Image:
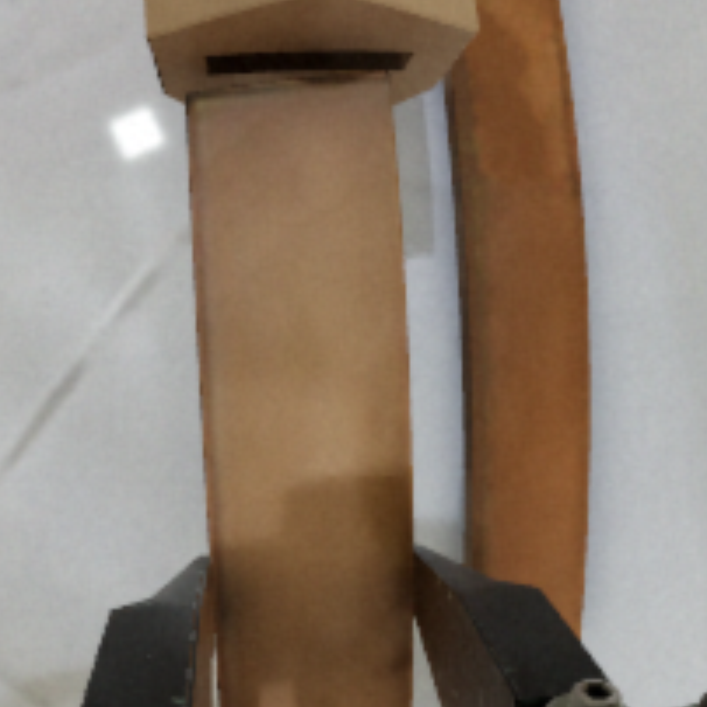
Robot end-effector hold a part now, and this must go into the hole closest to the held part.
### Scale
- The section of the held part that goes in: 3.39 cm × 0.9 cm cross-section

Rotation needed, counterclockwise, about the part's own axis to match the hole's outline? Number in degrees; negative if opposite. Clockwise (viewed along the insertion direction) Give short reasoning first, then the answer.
Across its leading end, its midline runs from (190, 94) to (388, 79)
Matched to the hole, that would run from (188, 89) to (387, 84)
So it's rolled about 9° counterclockwise
So: -9
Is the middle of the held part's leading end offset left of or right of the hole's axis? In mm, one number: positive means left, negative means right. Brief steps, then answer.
Leading end at (288, 84), hole at (308, 61)
Gap along the axis ≈ 4.6 mm
Pushed straight in, it lands at (286, 60)
Its miss has a component of 21.3 px left
Scale that way ≈ 5.9 px/mm
Offset = 21.3 / 5.9 = 3.6 mm
So: 3.6
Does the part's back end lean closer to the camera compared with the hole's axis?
yes
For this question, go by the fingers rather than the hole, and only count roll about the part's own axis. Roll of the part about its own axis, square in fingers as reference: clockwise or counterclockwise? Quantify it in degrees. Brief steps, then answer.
Across its leading end, its midline runs from (190, 94) to (388, 79)
Square in the fingers, that would run from (188, 89) to (387, 84)
So it's rolled about 9° counterclockwise
So: 9 degrees counterclockwise
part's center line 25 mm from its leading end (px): (298, 222)
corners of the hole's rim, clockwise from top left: (203, 56), (414, 51), (403, 70), (206, 75)
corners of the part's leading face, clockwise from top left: (184, 86), (389, 69), (388, 88), (196, 103)
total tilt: 3 degrees
